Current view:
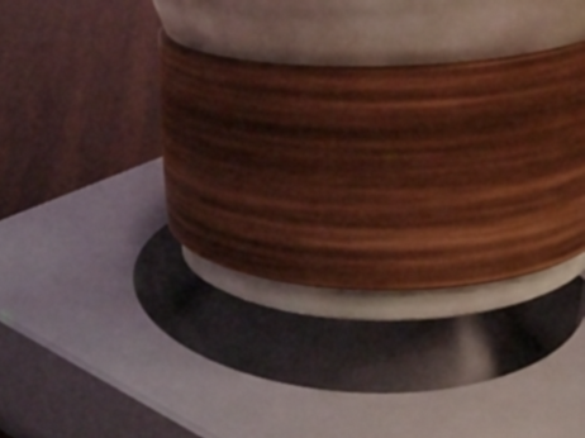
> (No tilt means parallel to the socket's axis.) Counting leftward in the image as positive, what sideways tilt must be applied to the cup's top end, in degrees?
-3°
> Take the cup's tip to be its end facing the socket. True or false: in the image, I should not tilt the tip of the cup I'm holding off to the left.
False
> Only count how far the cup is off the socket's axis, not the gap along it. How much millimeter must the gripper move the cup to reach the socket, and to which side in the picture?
4 mm to the left
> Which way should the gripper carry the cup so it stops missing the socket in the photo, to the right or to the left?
It should carry it to the left.
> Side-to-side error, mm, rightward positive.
4 mm
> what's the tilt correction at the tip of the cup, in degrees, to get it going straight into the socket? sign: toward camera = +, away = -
-6°
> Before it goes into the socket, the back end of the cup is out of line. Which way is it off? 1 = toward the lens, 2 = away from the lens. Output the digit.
2
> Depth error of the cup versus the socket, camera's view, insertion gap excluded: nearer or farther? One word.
farther
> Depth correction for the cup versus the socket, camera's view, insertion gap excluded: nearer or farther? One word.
nearer
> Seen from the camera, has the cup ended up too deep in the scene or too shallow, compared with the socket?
Too deep
